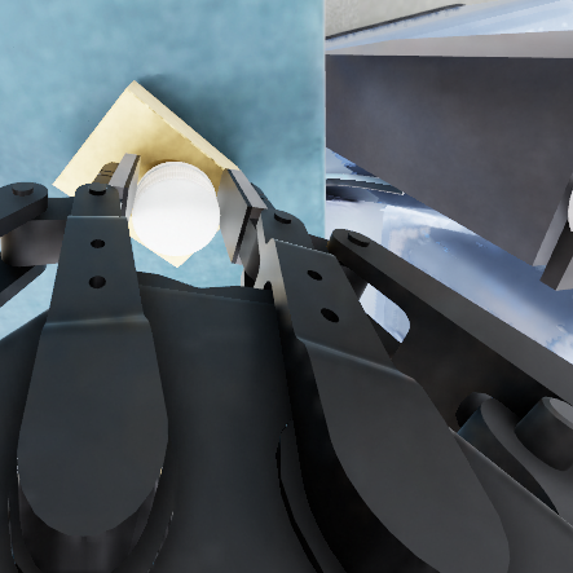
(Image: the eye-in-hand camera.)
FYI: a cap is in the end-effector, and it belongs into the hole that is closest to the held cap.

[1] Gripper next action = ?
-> Swing the cap's back end 5° away from the viewer, pivoting on its leading end. Move the cap 3 mm to the left and 1 mm away from the viewer. Then guide it straight in.

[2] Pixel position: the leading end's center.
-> (174, 199)

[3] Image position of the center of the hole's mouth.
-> (167, 199)

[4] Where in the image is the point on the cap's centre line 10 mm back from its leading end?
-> (175, 209)

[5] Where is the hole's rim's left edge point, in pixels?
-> (125, 202)

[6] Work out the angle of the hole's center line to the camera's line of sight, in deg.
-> 29

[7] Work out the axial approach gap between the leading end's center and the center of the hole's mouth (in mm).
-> 3

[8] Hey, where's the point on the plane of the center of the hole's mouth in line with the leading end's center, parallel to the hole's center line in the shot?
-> (174, 196)
